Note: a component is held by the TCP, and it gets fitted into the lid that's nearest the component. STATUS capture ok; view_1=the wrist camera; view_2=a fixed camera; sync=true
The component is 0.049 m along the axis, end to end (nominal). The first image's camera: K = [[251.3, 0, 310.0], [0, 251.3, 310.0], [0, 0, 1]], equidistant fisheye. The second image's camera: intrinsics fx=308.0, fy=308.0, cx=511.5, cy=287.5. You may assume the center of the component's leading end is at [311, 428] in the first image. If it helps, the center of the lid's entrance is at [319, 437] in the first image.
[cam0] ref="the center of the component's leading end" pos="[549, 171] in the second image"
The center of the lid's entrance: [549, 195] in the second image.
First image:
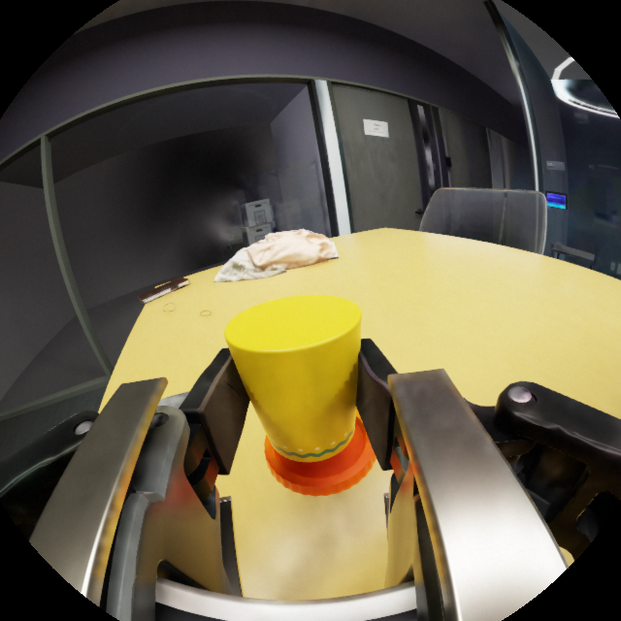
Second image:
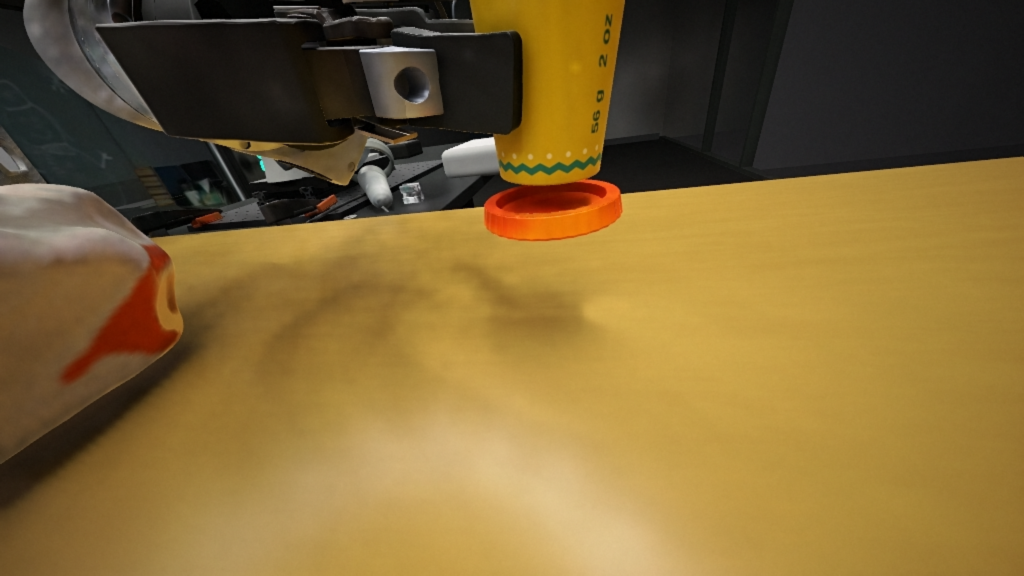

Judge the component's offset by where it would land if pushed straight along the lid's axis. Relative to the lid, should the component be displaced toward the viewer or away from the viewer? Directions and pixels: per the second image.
Toward the viewer

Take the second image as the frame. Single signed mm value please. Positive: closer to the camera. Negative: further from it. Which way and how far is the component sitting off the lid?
-2

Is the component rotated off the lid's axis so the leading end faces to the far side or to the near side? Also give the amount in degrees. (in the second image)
Far side, 3 deg

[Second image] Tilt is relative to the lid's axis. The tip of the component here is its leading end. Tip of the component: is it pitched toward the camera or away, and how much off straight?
Away, 3°

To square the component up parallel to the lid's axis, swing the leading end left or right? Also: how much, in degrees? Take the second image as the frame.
Right, 3 deg

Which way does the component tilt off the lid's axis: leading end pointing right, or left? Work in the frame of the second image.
Left
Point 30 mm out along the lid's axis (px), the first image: [307, 387]
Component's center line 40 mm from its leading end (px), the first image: [295, 342]
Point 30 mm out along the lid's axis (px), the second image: [543, 98]
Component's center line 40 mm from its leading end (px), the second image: [546, 23]
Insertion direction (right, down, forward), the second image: [0.13, 0.85, 0.51]
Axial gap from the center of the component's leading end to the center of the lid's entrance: 8 mm
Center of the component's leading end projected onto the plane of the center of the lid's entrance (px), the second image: [550, 193]
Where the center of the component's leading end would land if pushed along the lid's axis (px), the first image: [314, 439]
